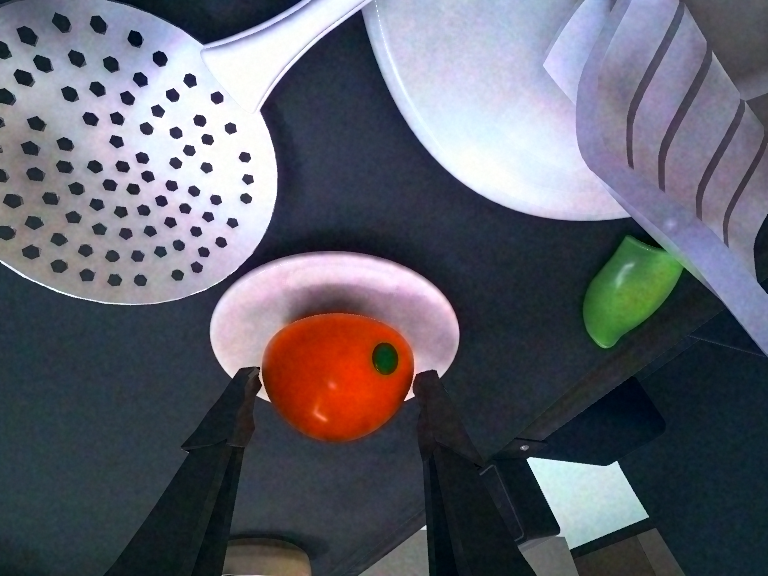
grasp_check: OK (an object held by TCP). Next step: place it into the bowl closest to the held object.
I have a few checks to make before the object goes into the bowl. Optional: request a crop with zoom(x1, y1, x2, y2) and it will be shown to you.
zoom(90, 60, 530, 500)
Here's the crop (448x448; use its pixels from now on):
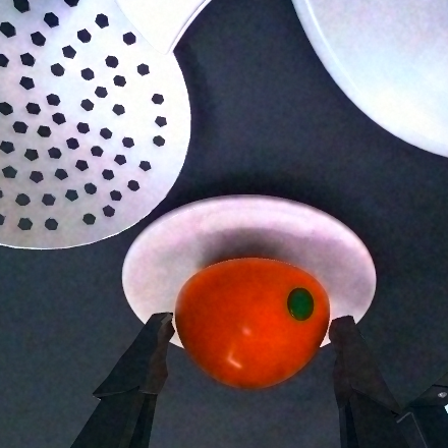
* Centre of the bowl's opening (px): (252, 299)
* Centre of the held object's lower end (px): (254, 311)
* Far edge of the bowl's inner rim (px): (250, 357)
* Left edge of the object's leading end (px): (176, 309)
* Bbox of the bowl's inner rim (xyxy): [133, 212, 363, 356]
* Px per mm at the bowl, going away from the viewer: 1.5
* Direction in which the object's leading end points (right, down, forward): [-0.05, -0.65, 0.76]
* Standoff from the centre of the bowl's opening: 8.5 mm
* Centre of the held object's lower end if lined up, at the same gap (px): (252, 316)
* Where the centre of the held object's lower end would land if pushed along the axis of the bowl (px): (254, 293)

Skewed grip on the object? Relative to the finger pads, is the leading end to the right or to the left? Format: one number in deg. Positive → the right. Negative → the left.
0

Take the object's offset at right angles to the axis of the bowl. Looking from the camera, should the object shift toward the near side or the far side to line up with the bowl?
Far side

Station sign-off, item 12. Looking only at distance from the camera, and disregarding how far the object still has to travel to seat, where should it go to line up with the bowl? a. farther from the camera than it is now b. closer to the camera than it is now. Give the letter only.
a
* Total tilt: 1°
